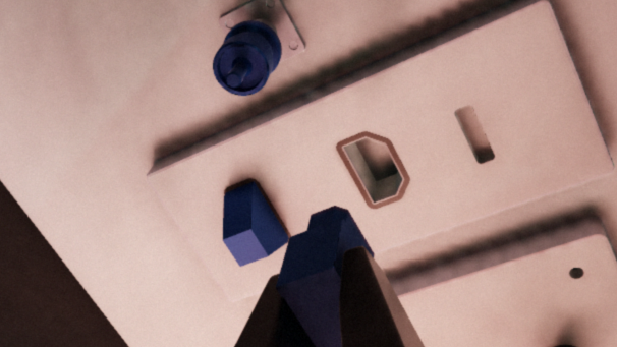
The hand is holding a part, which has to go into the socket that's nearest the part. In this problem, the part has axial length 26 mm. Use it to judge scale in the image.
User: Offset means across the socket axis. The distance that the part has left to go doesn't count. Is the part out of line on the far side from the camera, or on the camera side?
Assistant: On the camera side, 3 mm.
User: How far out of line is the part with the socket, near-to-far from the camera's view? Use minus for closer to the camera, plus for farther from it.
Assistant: -3 mm
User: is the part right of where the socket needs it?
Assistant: no
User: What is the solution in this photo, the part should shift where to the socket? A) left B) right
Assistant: B
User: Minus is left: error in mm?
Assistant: -5 mm
